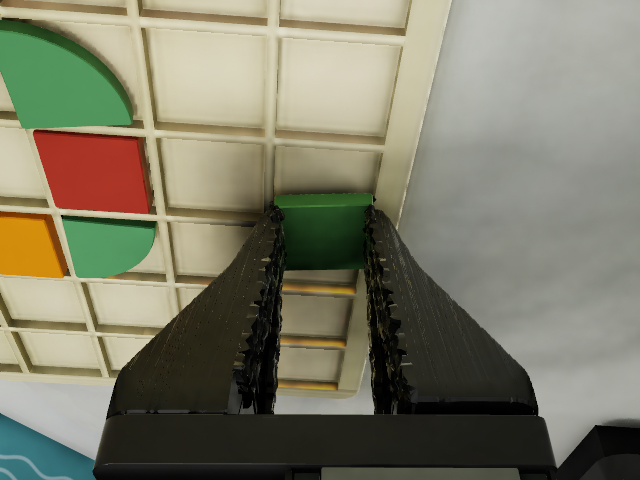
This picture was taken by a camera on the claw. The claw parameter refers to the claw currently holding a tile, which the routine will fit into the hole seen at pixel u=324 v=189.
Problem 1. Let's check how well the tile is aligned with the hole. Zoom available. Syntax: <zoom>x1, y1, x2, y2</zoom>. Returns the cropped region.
<zoom>220, 80, 470, 330</zoom>
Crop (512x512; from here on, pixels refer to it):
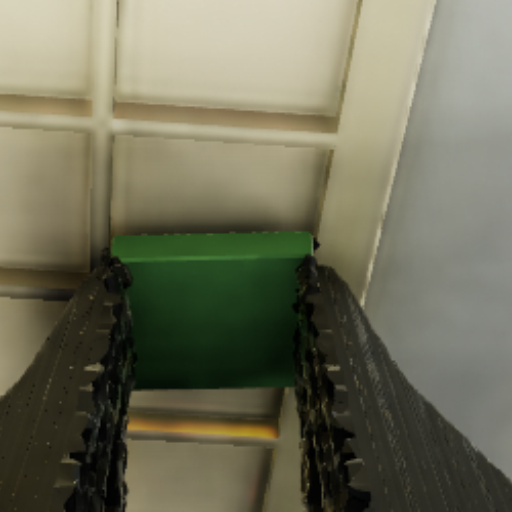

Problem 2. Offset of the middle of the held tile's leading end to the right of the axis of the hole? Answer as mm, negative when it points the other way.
0.4

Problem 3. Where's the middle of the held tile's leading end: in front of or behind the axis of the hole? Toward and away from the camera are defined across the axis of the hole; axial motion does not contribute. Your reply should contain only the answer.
behind

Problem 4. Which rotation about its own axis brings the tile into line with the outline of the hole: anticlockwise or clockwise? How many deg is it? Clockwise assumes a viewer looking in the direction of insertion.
6° clockwise

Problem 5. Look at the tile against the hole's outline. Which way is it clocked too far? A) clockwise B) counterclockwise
B

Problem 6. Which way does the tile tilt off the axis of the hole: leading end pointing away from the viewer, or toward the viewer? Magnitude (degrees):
0°

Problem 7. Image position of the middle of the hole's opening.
(214, 224)

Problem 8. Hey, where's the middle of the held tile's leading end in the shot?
(214, 302)

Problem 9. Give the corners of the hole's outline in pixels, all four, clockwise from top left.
(110, 132), (335, 149), (306, 305), (106, 291)

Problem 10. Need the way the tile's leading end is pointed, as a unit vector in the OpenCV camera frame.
[0.00, -0.73, 0.68]

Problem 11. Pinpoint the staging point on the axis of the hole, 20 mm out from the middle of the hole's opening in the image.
(210, 337)

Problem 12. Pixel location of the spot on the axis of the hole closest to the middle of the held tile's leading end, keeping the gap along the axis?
(214, 231)

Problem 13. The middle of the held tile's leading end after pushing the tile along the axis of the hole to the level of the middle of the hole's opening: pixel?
(214, 294)

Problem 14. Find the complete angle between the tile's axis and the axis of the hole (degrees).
1
